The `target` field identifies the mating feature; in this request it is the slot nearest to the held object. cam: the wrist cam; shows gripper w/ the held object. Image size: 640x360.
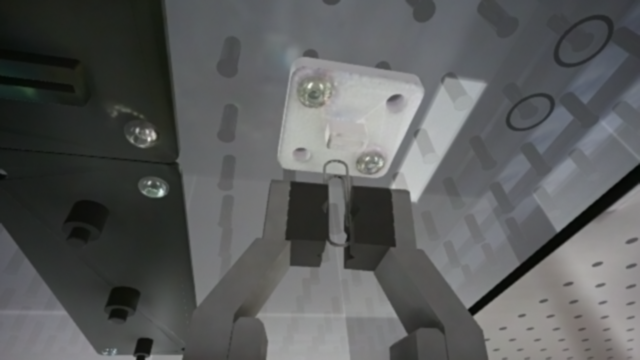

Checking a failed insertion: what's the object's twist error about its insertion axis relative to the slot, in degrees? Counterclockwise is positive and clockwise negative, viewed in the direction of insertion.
12°
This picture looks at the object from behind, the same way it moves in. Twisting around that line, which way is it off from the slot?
Counterclockwise.
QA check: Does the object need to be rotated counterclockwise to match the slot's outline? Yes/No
No
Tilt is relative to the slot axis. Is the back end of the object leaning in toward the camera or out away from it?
toward
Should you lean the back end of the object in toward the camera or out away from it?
away
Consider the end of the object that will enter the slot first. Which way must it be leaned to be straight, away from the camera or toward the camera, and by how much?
Toward the camera, 8°
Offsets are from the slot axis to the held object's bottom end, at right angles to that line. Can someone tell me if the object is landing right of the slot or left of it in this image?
It's landing left of it.
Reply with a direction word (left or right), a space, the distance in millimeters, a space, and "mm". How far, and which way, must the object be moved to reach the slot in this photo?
right 4.5 mm
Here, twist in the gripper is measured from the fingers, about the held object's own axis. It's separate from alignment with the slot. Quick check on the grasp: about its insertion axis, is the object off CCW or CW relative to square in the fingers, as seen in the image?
CCW
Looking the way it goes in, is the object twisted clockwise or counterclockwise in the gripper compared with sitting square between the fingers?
It's twisted counterclockwise in the gripper.
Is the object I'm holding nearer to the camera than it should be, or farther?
It's farther than it should be.
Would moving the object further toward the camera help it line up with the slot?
Yes
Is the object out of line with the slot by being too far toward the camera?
No
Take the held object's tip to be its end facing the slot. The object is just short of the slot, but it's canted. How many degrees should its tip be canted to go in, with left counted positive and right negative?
+4°
